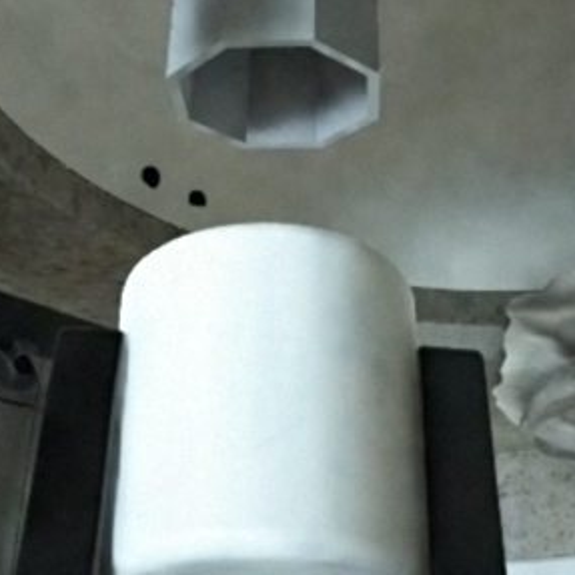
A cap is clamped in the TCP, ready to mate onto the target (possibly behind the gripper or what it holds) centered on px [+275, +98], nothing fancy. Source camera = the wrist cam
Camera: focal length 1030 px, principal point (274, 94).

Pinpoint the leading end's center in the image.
(268, 291)
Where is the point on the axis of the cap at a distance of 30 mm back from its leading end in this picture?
(262, 556)
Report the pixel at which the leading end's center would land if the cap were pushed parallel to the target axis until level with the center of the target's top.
(273, 110)
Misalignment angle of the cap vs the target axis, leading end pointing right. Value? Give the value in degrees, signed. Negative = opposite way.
0
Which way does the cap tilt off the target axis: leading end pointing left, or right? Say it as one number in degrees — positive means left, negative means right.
0
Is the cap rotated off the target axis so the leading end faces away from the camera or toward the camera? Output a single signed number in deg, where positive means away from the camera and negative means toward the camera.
8
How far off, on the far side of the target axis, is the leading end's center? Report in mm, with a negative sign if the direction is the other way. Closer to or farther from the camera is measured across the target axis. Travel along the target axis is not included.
3.1
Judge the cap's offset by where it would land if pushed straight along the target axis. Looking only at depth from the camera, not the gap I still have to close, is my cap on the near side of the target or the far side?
It's on the far side.
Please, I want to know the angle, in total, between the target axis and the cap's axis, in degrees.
8°
